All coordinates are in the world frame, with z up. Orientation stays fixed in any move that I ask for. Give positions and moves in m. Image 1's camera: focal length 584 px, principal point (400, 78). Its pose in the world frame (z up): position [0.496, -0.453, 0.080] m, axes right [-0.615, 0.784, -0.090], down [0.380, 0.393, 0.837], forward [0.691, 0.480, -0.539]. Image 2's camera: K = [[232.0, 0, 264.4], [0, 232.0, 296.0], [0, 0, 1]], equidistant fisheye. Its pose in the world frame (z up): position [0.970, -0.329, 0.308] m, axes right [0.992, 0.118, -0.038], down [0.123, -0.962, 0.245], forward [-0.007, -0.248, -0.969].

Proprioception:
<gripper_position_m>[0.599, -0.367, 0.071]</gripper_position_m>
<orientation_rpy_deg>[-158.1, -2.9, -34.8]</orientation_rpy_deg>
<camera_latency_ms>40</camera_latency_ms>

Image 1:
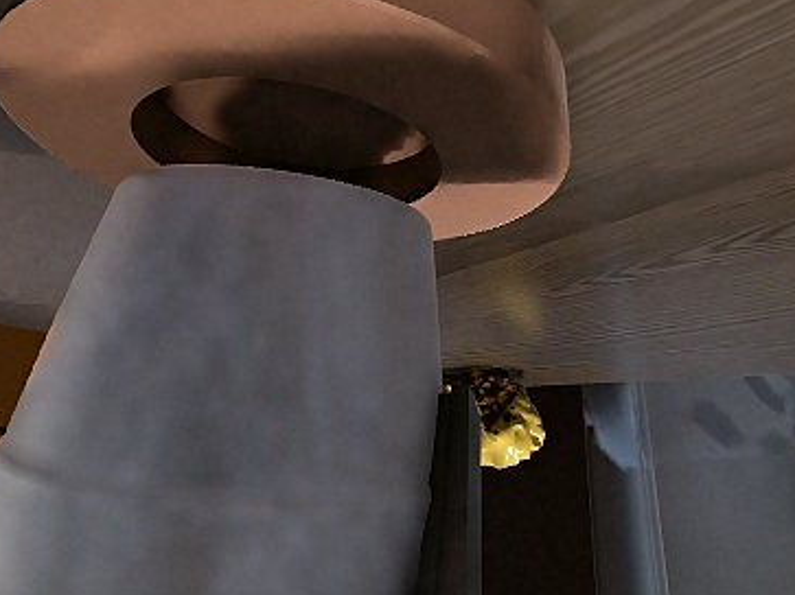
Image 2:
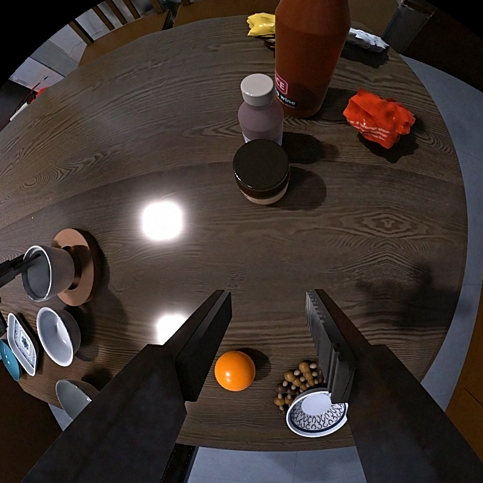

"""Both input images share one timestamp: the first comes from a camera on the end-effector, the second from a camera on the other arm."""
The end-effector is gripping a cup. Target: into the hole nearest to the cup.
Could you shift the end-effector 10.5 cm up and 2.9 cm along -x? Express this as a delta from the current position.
[-0.029, 0.000, 0.105]
